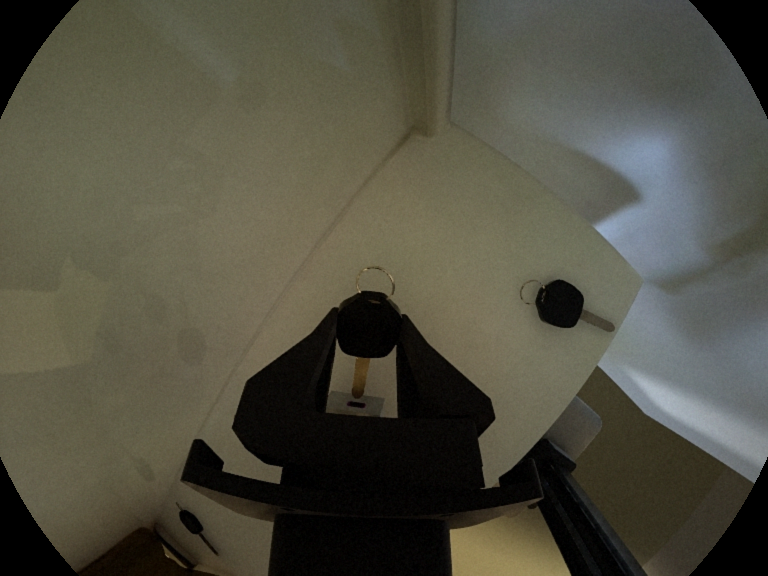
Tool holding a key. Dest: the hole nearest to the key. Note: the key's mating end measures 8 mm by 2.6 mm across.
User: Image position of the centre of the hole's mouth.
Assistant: [356, 404]
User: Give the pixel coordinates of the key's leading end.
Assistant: [356, 397]
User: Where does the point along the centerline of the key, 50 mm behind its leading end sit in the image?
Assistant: [366, 337]
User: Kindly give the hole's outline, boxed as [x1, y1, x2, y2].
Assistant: [348, 401, 364, 407]
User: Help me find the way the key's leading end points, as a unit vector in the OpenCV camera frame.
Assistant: [-0.16, 0.87, 0.46]
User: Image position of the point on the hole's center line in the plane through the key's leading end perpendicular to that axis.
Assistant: [356, 399]
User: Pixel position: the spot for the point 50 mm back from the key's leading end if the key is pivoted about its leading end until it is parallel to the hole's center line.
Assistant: [355, 327]
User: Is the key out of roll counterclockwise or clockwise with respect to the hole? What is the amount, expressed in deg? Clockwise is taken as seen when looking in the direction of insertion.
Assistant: Can't tell exactly from this view: probably between 7 deg counterclockwise and 37 deg counterclockwise. I'd look again from closer, or from another side.
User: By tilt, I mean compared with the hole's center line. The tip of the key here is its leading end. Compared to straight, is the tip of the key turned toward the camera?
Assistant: No
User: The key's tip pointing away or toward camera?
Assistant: away
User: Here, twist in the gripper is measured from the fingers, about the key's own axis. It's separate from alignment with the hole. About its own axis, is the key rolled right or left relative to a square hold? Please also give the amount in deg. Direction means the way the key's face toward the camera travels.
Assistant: Hard to tell from this view: probably between 5 deg left and 26 deg right. A closer look or another angle would help.
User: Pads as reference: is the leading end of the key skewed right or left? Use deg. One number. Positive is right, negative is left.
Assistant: -2
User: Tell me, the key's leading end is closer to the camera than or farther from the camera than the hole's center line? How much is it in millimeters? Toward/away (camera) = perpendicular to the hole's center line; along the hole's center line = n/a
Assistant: farther, 2 mm
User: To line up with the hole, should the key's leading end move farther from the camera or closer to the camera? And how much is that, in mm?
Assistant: closer, 2 mm
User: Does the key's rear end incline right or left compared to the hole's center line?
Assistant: right
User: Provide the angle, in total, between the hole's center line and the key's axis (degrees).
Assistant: 14 deg
